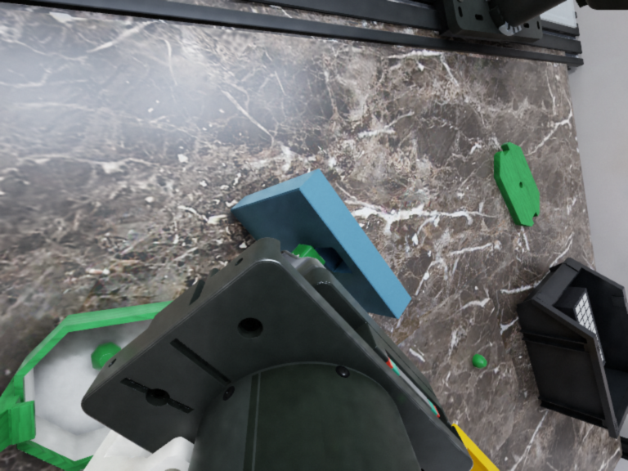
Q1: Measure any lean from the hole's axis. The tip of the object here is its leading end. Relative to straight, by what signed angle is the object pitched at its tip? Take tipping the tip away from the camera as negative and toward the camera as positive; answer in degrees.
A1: +8°
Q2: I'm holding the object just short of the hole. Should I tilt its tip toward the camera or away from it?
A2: Away from the camera.
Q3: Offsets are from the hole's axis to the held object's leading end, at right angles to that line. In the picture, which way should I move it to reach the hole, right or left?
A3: right
